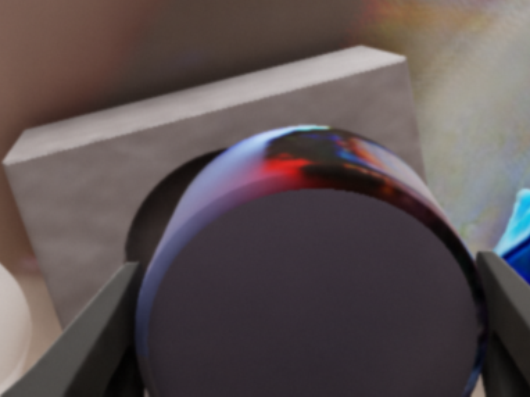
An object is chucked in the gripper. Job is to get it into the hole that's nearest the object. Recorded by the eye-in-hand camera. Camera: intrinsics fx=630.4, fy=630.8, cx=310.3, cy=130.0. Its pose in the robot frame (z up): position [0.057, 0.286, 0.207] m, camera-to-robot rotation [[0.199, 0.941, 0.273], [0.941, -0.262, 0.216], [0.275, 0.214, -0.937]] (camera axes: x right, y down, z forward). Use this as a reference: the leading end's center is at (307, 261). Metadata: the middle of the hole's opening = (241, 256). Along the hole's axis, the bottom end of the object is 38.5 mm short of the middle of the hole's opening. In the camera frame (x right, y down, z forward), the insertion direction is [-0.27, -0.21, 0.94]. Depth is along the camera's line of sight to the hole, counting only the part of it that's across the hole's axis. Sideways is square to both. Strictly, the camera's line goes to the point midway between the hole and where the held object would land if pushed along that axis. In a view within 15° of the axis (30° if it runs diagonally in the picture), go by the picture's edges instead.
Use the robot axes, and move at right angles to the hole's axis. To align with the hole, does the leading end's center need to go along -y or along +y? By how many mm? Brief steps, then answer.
Move right ≈ -14.1 mm, along [-0.22, 0.98, 0.00]
Move to the far side ≈ 9.2 mm, along [0.98, 0.22, 0.00]
y: -14.1 × 0.98 + 9.2 × 0.22 = -11.8 mm
Final answer: 11.8 mm -y

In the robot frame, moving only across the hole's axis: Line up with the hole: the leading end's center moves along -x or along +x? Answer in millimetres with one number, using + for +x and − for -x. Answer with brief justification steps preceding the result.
Move right ≈ -14.1 mm, along [-0.22, 0.98, 0.00]
Move to the far side ≈ 9.2 mm, along [0.98, 0.22, 0.00]
x: -14.1 × -0.22 + 9.2 × 0.98 = 12.1 mm
Final answer: 12.1

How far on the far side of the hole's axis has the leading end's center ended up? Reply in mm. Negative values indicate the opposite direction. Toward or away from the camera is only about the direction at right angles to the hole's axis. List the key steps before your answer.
Leading end at (307, 261), hole at (241, 256)
Gap along the axis ≈ 38.5 mm
Pushed straight in, it lands at (271, 206)
Its miss has a component of 29.4 px to the near side
Scale that way ≈ 3.18 px/mm
Offset = 29.4 / 3.18 = 9.2 mm
Final answer: -9.2

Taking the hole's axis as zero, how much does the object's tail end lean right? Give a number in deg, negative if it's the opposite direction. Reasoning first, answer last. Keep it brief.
Leading end at (307, 261)
30 mm back along its center line: (313, 332)
If it were straight, that would be at (350, 327)
The difference has a component of 35.6 px left
At about 5.46 px/mm, that's 35.6 / 5.46 = 6.5 mm
Its tail end leans asin(6.5 / 30) = 13° that way, so its leading end points right
Final answer: -13

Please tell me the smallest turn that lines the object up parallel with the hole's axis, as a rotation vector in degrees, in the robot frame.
[-13, 2, 0]

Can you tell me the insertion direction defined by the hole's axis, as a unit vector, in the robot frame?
[0.00, 0.00, -1.00]

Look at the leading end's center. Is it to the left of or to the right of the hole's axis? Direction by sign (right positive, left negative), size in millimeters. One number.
14.1

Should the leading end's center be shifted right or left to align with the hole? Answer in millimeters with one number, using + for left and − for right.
14.1

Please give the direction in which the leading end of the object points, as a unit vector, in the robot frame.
[0.04, 0.23, -0.97]
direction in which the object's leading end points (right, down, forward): [-0.04, -0.23, 0.97]
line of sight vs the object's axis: 25 degrees
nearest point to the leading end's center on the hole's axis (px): (270, 323)
